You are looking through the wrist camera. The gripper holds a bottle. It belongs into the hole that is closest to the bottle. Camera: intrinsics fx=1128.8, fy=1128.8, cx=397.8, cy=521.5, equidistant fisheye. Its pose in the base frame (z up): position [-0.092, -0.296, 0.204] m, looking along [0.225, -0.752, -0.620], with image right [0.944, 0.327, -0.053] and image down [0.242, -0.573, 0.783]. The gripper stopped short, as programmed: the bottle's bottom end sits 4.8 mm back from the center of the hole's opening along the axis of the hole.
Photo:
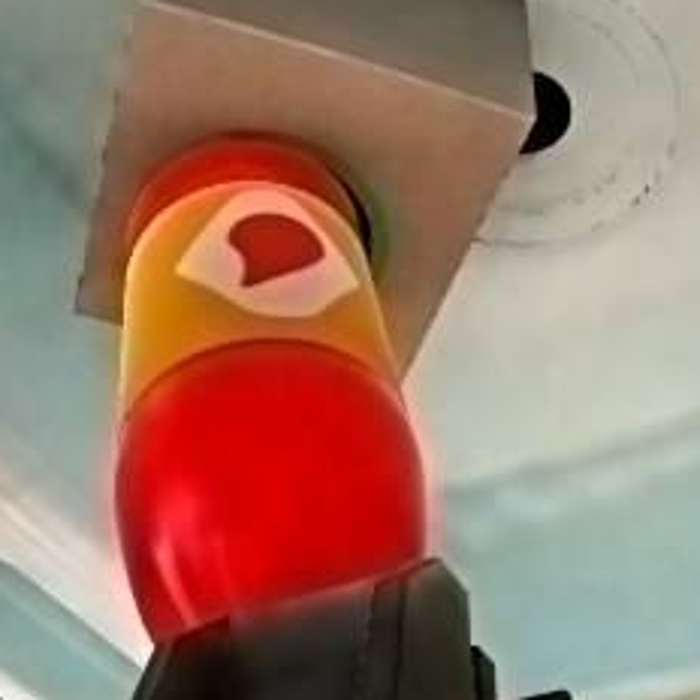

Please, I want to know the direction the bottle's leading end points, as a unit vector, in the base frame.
[-0.16, -0.19, -0.97]
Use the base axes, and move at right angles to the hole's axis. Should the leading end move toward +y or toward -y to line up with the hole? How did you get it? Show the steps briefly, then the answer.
Move to the right ≈ 2.1 mm, along [1.00, 0.06, 0.00]
Move away from the viewer ≈ 2.9 mm, along [0.06, -1.00, 0.00]
y: 2.1 × 0.06 + 2.9 × -1.0 = -2.8 mm
=> -y
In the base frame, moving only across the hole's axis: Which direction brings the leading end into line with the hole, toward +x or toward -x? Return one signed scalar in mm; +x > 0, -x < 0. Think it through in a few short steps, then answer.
Move to the right ≈ 2.1 mm, along [1.00, 0.06, 0.00]
Move away from the viewer ≈ 2.9 mm, along [0.06, -1.00, 0.00]
x: 2.1 × 1.0 + 2.9 × 0.06 = 2.3 mm
=> 2.3
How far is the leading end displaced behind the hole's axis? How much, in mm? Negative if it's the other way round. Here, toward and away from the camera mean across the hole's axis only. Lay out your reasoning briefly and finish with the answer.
Leading end at (242, 240), hole at (257, 239)
Gap along the axis ≈ 4.8 mm
Pushed straight in, it lands at (247, 220)
Its miss has a component of 15.6 px toward the viewer
Scale that way ≈ 5.3 px/mm
Offset = 15.6 / 5.3 = 2.9 mm
=> -2.9
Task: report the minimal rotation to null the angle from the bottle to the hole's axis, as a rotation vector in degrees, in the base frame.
[11, -9, 0]
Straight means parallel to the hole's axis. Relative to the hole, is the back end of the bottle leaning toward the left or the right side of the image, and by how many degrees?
Toward the right side, 10 degrees
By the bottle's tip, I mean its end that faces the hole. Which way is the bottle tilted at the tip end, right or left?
Left
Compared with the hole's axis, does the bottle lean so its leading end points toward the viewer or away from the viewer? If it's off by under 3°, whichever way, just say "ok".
Away
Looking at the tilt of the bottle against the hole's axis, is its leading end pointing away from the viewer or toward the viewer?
Away
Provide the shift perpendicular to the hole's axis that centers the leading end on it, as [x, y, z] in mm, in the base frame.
[2.3, -2.8, 0.0]
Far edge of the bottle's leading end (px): (223, 334)
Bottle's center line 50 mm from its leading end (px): (267, 468)
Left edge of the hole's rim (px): (147, 214)
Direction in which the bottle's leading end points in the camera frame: [-0.16, -0.69, 0.70]
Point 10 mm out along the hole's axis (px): (247, 281)
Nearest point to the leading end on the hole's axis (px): (253, 259)
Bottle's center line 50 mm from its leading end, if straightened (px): (178, 511)
